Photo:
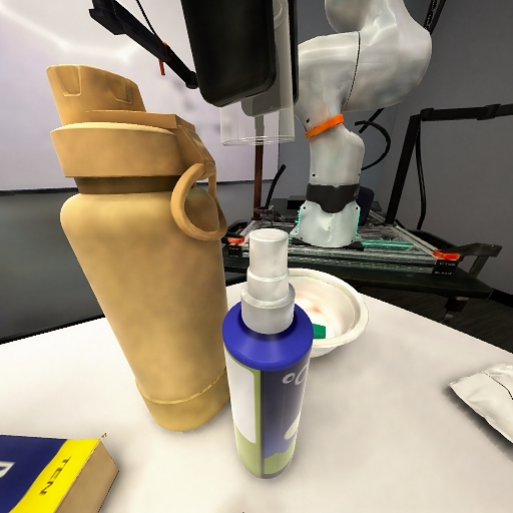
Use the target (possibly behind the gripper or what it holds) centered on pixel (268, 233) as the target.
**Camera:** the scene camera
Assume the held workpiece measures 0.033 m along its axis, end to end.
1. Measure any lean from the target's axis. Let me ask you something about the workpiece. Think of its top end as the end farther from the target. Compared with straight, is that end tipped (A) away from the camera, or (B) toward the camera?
B
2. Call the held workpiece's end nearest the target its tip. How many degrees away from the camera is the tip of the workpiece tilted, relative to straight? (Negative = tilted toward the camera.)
4°
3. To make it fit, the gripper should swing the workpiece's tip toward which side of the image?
Left
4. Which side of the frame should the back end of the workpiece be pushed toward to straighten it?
Right
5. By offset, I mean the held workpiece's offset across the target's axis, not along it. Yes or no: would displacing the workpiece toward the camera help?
Yes
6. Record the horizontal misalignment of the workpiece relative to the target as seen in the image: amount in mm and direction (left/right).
4 mm left
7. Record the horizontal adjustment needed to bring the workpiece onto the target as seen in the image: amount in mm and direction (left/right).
4 mm right
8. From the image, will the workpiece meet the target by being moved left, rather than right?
No
